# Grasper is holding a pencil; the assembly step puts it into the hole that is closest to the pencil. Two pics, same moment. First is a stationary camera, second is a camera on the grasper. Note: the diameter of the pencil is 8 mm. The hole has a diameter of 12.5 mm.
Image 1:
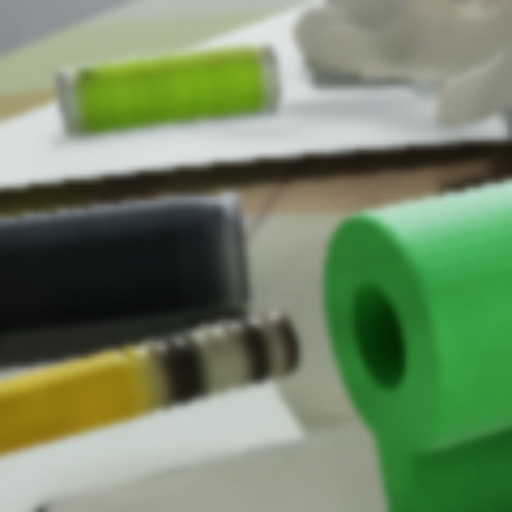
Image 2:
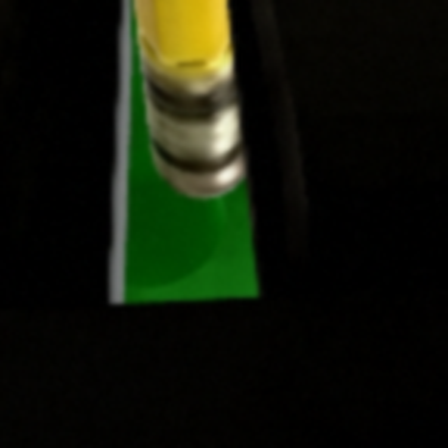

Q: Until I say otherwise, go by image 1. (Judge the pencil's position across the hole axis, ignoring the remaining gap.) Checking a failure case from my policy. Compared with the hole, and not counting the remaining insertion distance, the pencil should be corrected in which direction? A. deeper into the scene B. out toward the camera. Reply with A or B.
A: B

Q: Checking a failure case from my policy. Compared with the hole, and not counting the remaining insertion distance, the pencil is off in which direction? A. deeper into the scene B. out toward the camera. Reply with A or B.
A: A

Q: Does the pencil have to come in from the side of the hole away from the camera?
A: Yes

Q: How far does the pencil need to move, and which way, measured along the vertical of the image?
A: 2.0 mm toward the bottom
